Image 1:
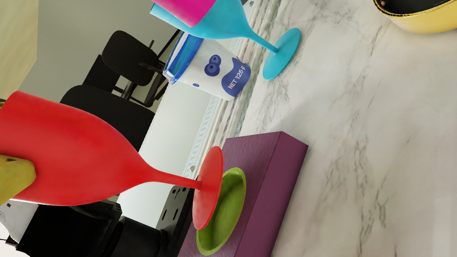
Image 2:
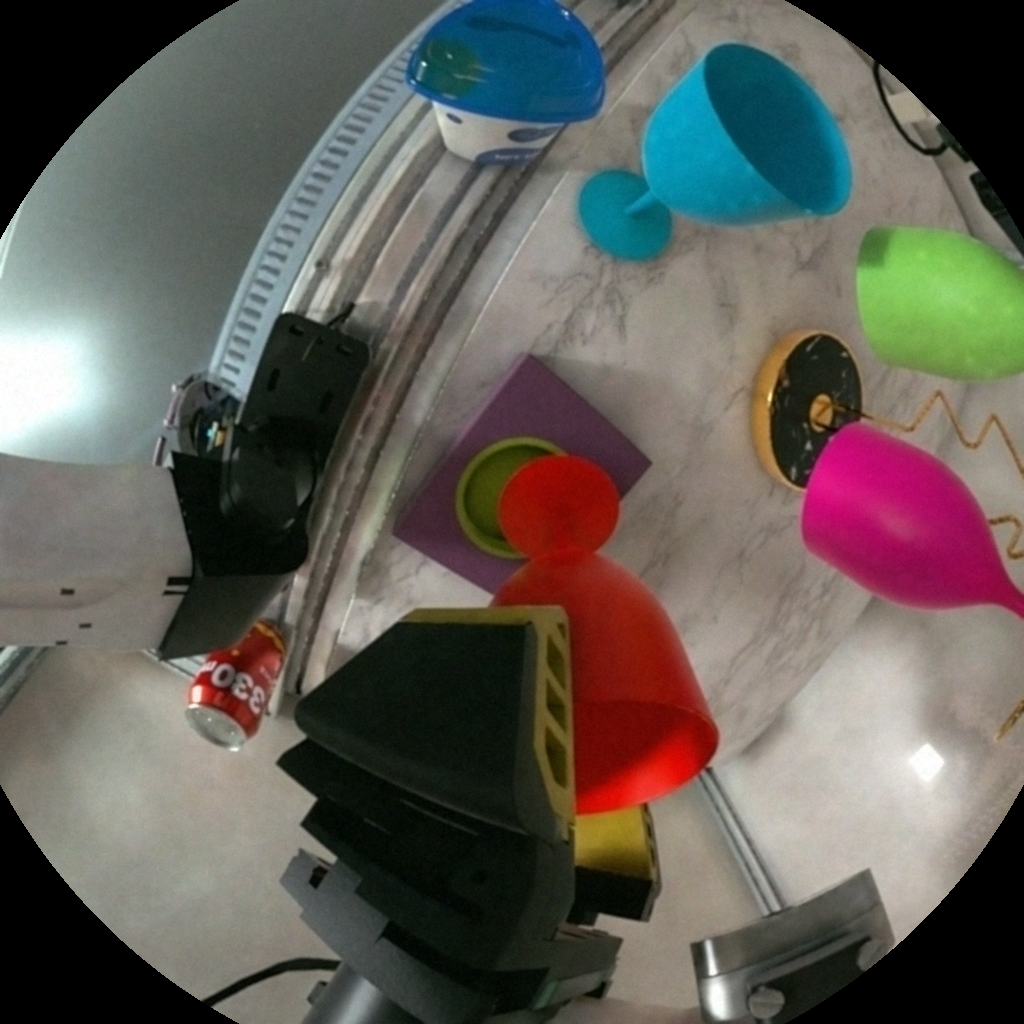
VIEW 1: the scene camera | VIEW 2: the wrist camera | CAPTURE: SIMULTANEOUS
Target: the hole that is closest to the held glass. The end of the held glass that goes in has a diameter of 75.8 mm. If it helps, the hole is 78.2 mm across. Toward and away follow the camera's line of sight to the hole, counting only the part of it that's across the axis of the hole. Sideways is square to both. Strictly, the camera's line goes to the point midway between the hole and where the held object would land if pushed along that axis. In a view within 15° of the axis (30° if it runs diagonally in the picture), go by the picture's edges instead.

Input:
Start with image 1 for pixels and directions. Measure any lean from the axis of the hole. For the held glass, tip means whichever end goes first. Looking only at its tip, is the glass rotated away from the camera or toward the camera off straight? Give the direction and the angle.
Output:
Toward the camera, 5.0°

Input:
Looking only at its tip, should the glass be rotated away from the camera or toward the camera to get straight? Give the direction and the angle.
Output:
Away from the camera, 5.0°

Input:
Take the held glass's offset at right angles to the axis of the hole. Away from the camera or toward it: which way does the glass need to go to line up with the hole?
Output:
away

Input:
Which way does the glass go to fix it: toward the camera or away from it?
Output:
Away from the camera, 13.6 mm.

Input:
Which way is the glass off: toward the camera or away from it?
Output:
Toward the camera, 13.6 mm.

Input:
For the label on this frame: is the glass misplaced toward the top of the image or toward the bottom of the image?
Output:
Top

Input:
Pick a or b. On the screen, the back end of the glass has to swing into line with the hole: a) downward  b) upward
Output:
b
